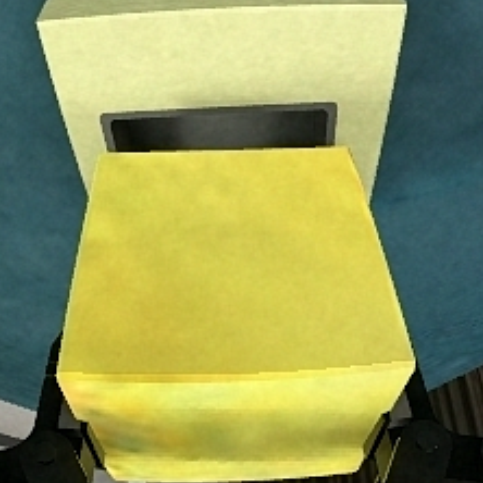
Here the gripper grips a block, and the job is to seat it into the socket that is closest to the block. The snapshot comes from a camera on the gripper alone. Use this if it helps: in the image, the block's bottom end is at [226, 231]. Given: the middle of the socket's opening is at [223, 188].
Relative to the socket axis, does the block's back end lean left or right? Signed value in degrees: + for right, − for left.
0.5

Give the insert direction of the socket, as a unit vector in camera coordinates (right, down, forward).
[-0.03, -0.68, 0.73]

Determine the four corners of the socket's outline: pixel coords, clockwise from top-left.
[108, 119], [330, 109], [314, 241], [141, 248]

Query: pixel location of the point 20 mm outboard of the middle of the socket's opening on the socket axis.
[224, 231]

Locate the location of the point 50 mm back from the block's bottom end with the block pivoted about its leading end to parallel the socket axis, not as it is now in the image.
[230, 378]

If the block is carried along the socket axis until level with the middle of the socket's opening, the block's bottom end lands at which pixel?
[224, 166]

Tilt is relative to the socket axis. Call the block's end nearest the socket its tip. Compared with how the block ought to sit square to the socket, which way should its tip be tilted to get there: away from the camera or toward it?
Toward it

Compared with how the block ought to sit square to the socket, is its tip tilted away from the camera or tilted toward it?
Away from the camera

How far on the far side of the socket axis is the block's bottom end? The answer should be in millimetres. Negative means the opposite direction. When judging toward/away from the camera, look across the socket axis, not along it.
-11.8

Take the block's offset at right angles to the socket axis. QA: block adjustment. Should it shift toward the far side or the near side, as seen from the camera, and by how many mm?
Far side, 11.8 mm

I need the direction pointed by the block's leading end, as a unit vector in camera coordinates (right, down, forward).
[-0.04, -0.62, 0.78]

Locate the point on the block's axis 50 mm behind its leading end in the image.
[232, 372]

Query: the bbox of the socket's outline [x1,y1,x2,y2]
[108, 109, 330, 248]
